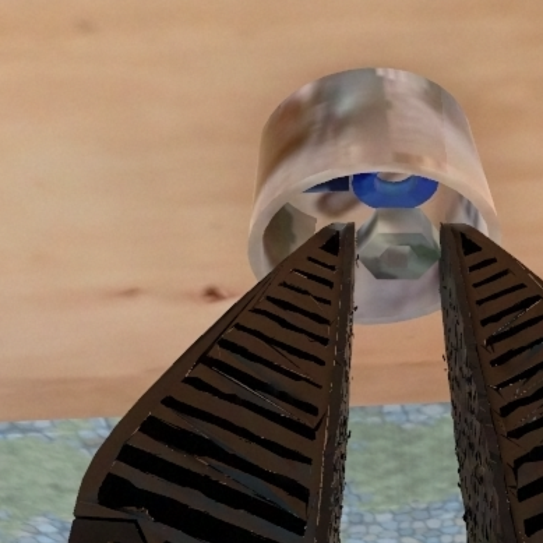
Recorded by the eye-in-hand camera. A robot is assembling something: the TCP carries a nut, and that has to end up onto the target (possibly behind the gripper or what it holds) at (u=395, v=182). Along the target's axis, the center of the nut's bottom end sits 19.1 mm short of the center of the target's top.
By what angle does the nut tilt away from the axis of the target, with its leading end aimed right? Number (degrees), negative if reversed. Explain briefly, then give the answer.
Leading end at [397, 231]
10 mm back along its center line: [399, 283]
If it were straight, that would be at [400, 283]
The difference has a component of 1.0 px left
At about 6.74 px/mm, that's 1.0 / 6.74 = 0.1 mm
Its tail end leans asin(0.1 / 10) = 1° that way, so its leading end points right
Answer: 1

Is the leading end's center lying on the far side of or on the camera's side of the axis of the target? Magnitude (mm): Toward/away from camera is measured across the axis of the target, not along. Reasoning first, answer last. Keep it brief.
Leading end at [397, 231], target at [395, 182]
Gap along the axis ≈ 19.1 mm
Pushed straight on, it lands at [392, 147]
Its miss has a component of 35.3 px towards the camera
Scale that way ≈ 3.94 px/mm
Offset = 35.3 / 3.94 = 9.0 mm
Answer: 9.0 mm to the camera's side

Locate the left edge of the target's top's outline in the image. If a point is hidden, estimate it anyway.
[351, 185]

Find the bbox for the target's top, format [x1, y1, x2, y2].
[351, 151, 438, 211]

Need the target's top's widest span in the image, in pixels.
87

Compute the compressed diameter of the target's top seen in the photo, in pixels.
60

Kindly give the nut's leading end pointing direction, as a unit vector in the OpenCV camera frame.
[0.00, -0.66, 0.75]

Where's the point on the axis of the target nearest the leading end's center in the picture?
[400, 267]
